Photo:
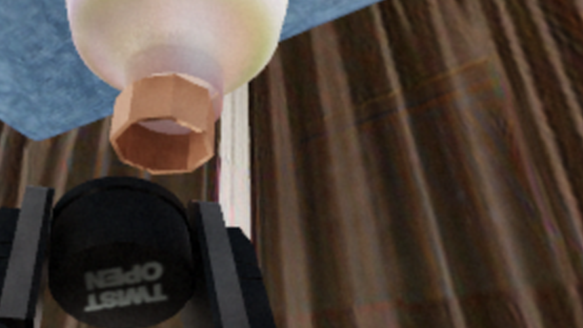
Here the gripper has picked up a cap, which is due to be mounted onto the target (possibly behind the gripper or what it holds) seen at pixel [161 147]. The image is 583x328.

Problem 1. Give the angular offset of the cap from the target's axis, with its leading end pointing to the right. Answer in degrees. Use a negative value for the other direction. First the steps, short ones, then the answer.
Leading end at (119, 228)
10 mm back along its center line: (119, 262)
If it were straight, that would be at (113, 269)
The difference has a component of 5.3 px to the right
At about 4.54 px/mm, that's 5.3 / 4.54 = 1.2 mm
Its tail end leans asin(1.2 / 10) = 7° that way, so its leading end points to the left
Final answer: -7
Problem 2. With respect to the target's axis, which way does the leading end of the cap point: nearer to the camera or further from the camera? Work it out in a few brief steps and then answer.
If it were straight, the cap would be seen about 65° from end-on
It's seen about 46° from end-on
Its tail end leans 65 - 46 = 19° nearer to the camera, so its leading end points further from the camera
Final answer: Further
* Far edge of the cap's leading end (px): (117, 274)
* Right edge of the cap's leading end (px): (189, 232)
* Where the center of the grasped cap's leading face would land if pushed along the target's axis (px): (131, 140)
